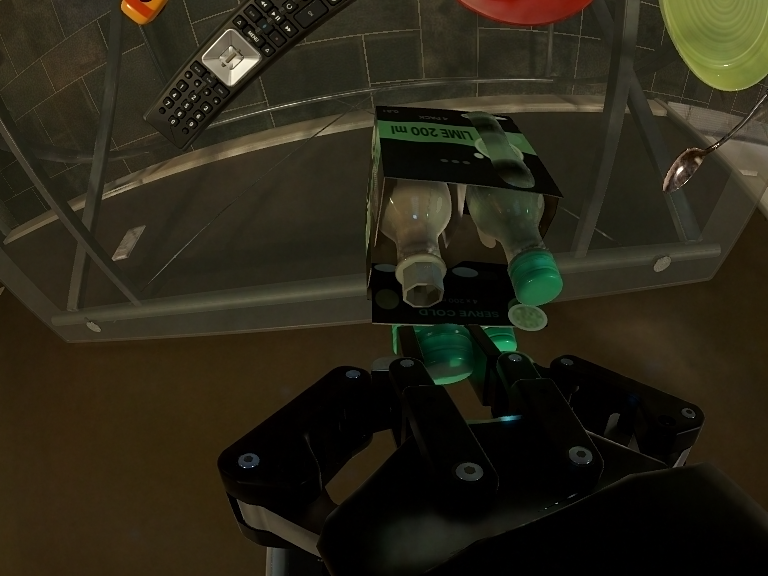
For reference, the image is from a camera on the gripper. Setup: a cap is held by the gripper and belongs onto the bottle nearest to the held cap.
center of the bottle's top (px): [423, 295]
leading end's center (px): [441, 338]
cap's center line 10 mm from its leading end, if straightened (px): [443, 358]
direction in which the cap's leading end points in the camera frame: [-0.03, -0.79, 0.62]
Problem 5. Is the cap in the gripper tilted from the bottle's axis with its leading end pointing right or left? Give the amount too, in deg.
0°
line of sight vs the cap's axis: 60°
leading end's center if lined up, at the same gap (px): [428, 343]
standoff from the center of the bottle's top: 27 mm
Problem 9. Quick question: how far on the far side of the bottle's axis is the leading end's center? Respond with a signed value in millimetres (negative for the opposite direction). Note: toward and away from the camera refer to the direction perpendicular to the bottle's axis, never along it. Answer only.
-3
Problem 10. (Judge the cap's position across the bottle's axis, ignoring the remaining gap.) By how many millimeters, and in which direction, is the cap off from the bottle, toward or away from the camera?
3 mm toward the camera
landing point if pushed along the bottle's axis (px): [434, 290]
